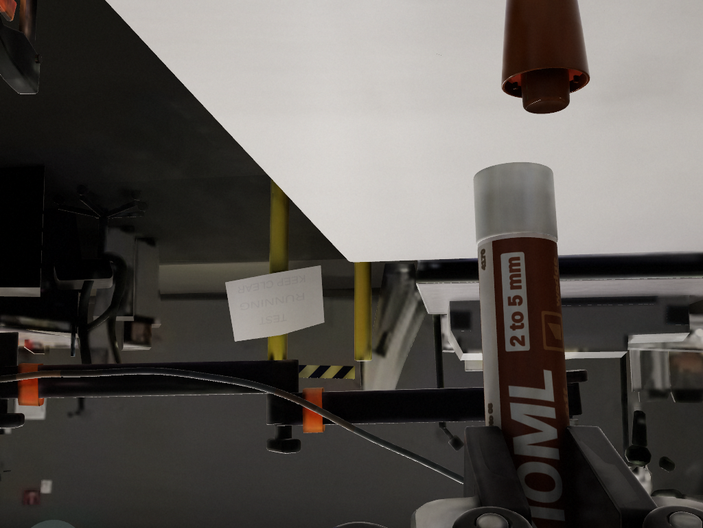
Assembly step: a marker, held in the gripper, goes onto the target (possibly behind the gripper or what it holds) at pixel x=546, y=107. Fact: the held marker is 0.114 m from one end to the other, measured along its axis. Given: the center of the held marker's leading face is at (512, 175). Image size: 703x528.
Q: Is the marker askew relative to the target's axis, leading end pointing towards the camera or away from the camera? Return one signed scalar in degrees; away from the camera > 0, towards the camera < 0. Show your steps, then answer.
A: If it were straight, the marker would be seen about 75° from end-on
It's seen about 70° from end-on
Its rear end leans 75 - 70 = 5° towards the camera, so its leading end points away from the camera
Answer: 5
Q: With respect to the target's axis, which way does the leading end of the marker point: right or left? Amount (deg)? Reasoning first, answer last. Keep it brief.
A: Leading end at (512, 175)
50 mm back along its center line: (525, 399)
If it were straight, that would be at (522, 399)
The difference has a component of 3.6 px right
At about 4.77 px/mm, that's 3.6 / 4.77 = 0.8 mm
Its rear end leans asin(0.8 / 50) = 1° that way, so its leading end points left
Answer: left, 1°
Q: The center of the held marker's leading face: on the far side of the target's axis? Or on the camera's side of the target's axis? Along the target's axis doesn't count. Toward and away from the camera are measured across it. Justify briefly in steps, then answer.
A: Leading end at (512, 175), target at (546, 107)
Gap along the axis ≈ 13.1 mm
Pushed straight on, it lands at (510, 120)
Its miss has a component of 9.5 px away from the camera
Scale that way ≈ 1.46 px/mm
Offset = 9.5 / 1.46 = 6.5 mm
Answer: far side
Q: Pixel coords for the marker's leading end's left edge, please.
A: (473, 178)
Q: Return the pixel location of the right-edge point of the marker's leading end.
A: (553, 172)
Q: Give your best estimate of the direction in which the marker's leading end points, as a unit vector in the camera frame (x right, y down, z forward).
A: [-0.01, -0.97, 0.24]
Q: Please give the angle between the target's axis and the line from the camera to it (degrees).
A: 71°
